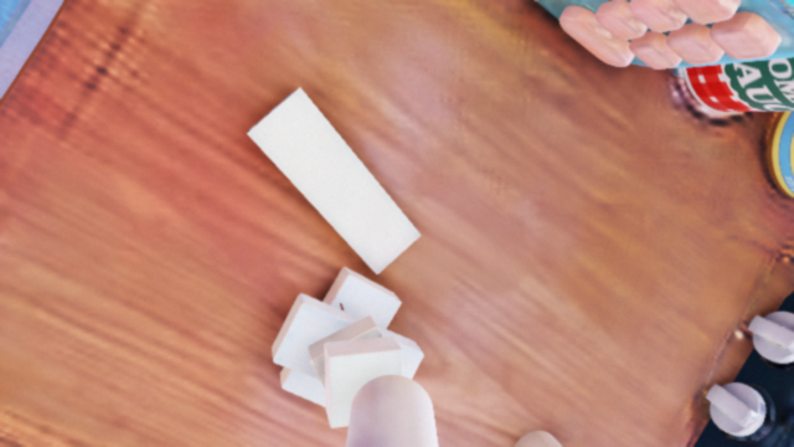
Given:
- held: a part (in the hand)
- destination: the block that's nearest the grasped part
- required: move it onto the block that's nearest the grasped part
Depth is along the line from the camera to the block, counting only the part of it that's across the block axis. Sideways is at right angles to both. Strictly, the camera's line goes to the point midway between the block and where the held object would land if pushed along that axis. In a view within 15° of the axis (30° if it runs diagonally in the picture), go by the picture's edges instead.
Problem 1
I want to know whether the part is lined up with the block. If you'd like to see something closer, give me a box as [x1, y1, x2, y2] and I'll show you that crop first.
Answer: [290, 267, 470, 447]
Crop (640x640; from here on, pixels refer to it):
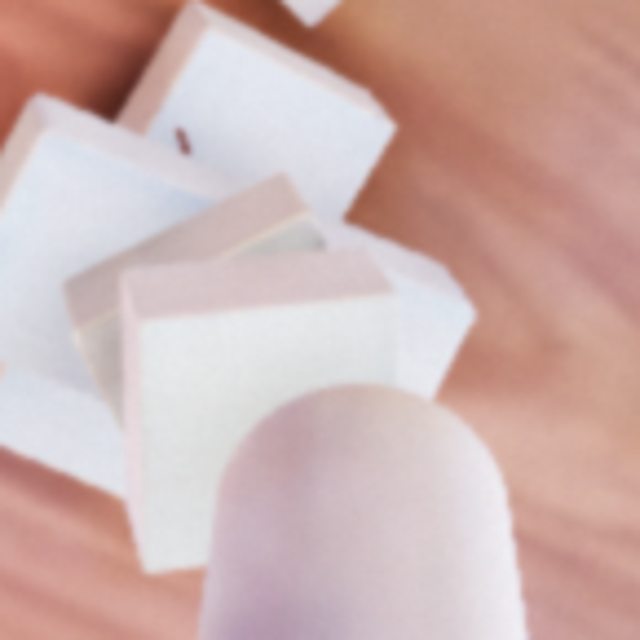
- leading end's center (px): [361, 515]
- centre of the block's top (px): [273, 434]
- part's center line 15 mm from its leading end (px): [359, 598]
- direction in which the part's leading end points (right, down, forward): [0.00, -0.21, 0.98]
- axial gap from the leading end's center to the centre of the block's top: 15.3 mm
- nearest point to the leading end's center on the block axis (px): [303, 504]
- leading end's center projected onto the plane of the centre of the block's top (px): [327, 445]
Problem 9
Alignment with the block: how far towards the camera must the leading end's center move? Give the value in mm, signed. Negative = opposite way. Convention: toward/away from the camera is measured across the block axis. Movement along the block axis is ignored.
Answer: 4.2
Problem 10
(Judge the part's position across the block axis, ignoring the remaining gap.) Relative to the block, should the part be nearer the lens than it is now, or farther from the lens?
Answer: Nearer
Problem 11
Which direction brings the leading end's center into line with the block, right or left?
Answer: left
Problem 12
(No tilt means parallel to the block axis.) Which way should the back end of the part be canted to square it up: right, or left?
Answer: It should be canted right.
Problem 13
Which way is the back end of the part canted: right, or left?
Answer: It's canted left.
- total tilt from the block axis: 14.9°
